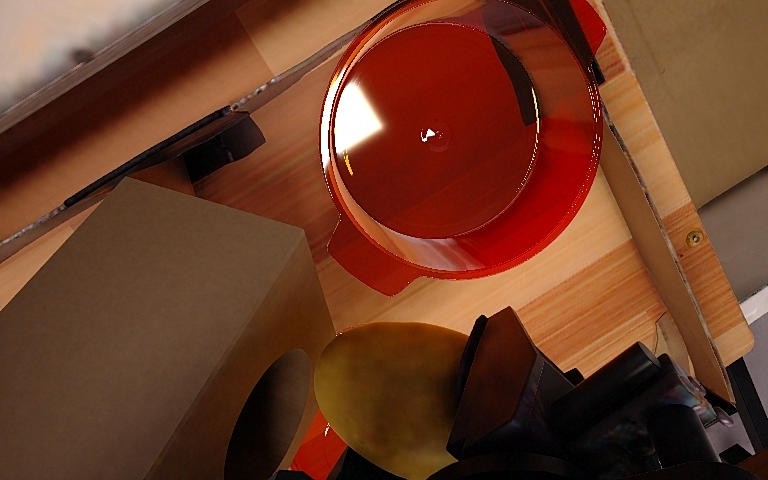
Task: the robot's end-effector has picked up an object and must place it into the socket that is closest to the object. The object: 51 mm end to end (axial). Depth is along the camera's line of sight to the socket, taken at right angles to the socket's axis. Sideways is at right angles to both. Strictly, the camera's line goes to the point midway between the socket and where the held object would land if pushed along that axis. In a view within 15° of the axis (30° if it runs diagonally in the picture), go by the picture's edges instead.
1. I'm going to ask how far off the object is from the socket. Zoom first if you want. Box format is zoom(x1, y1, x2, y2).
zoom(160, 100, 540, 480)
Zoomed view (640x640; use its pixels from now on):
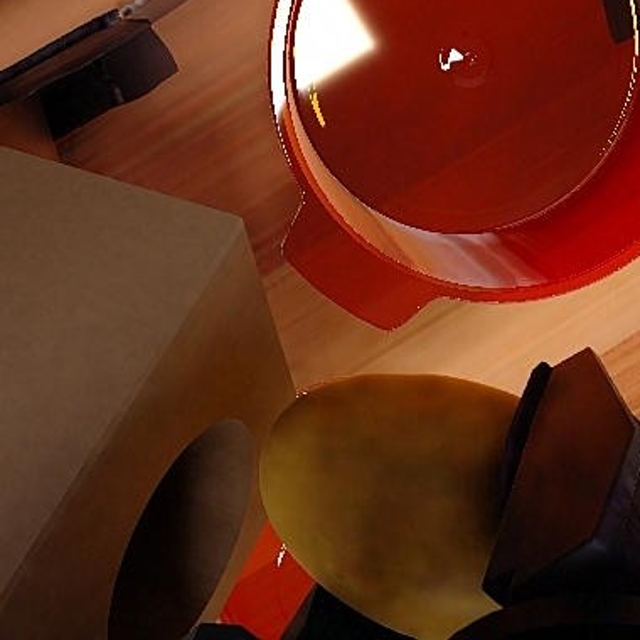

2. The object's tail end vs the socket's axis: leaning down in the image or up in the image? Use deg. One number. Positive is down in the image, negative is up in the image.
-1

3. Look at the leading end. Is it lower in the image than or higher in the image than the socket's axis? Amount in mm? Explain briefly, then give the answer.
Leading end at [268, 442], socket at [188, 544]
Gap along the axis ≈ 5.4 mm
Pushed straight in, it lands at [233, 429]
Its miss has a component of 123.5 px up in the image
Scale that way ≈ 7.69 px/mm
Offset = 123.5 / 7.69 = 16.1 mm
=> Higher, 16.1 mm

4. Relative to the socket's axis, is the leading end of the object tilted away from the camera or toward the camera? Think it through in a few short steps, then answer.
Leading end at [268, 442]
30 mm back along its center line: [479, 517]
If it were straight, that would be at [476, 520]
The difference has a component of 2.7 px away from the camera
At about 1.14 px/mm, that's 2.7 / 1.14 = 2.4 mm
Its tail end leans asin(2.4 / 30) = 5° that way, so its leading end points toward the camera
=> Toward
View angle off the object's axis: 75°
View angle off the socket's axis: 68°
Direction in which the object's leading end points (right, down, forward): [-0.94, -0.27, 0.22]
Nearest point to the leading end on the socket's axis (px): [223, 559]
